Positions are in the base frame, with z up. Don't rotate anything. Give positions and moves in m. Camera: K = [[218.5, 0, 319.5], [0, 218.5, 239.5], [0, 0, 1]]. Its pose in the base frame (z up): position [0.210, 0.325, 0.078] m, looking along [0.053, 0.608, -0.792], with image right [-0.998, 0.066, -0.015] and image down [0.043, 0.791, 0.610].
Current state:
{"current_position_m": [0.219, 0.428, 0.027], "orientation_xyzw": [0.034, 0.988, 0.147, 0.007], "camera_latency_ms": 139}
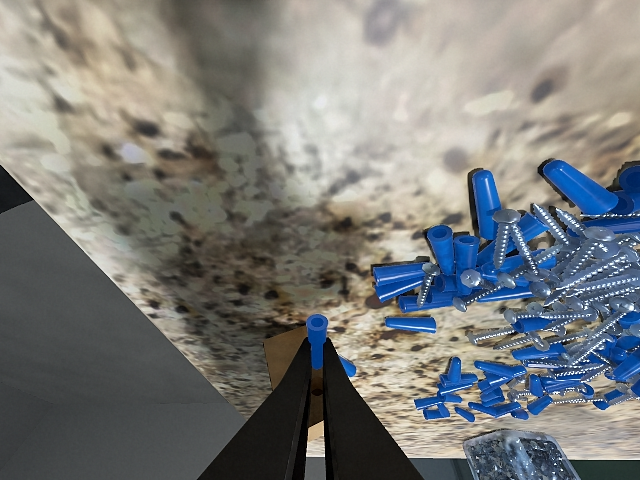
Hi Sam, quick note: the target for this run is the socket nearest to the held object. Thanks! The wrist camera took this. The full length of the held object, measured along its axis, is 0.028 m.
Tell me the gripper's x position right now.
0.219 m
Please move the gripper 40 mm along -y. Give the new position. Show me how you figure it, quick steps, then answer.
Now at [0.219, 0.428, 0.027]
Move by [0.000, -0.040, 0.000]
x: 0.219 + 0.000 = 0.219
y: 0.428 - 0.040 = 0.388
z: 0.027 + 0.000 = 0.027
Answer: [0.219, 0.388, 0.027]
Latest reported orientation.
[0.034, 0.988, 0.147, 0.007]
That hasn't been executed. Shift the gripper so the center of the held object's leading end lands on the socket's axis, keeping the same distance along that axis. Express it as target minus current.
[0.000, 0.000, 0.003]
